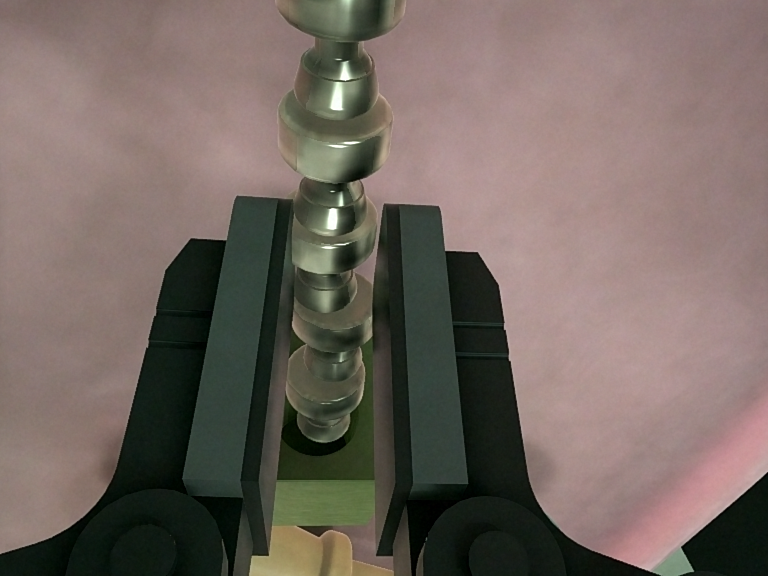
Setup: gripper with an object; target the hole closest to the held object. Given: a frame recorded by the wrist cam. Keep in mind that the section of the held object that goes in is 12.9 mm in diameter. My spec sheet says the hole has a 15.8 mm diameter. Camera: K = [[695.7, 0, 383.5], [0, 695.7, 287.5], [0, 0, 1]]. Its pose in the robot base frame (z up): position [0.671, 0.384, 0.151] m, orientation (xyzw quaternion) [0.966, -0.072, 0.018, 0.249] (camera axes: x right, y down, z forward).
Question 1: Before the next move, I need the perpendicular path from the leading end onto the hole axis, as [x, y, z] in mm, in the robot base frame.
[-0.5, 2.0, -3.0]
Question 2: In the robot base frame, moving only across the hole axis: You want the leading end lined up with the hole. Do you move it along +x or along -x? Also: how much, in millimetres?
0 mm
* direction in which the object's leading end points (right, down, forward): [-0.09, 0.68, 0.73]
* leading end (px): [323, 423]
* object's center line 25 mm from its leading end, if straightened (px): [335, 368]
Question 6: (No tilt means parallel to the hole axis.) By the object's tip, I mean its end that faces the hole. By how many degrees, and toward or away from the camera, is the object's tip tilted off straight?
13 degrees, toward the camera.
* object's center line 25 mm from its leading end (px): [327, 335]
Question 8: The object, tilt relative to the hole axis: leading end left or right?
right
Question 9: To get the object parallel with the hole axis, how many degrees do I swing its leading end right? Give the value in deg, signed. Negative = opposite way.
-5
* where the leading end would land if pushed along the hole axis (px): [321, 433]
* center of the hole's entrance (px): [317, 414]
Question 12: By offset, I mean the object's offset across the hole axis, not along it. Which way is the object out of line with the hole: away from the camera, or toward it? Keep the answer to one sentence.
It is out of line toward the camera.
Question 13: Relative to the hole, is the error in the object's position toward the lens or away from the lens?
Toward the lens
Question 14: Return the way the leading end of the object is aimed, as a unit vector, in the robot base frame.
[-0.19, -0.93, -0.32]
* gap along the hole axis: 5 mm
